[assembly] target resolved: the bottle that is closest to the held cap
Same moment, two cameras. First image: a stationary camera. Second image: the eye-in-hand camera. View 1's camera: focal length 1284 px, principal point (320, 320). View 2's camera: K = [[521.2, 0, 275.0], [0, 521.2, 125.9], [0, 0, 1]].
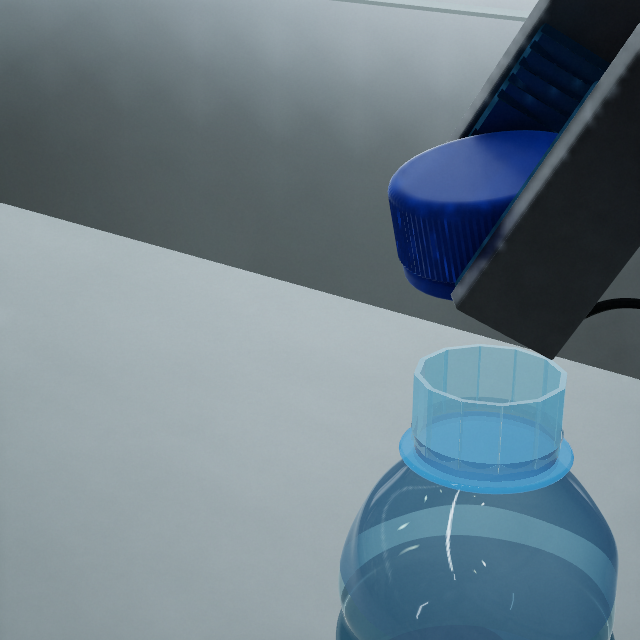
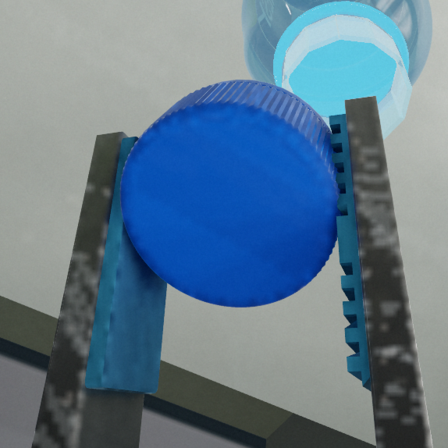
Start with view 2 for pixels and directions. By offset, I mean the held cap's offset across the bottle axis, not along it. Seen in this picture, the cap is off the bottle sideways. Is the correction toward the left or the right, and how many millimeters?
Toward the right, 24 mm
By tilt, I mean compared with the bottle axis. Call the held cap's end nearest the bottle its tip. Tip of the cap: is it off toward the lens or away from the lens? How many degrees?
Away from the lens, 11°
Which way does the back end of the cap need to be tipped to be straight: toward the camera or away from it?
The back end needs to be tipped away from the camera.
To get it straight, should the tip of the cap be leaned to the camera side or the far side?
Lean it 11° to the camera side.
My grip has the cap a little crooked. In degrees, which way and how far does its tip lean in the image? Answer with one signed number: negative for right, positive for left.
-6°
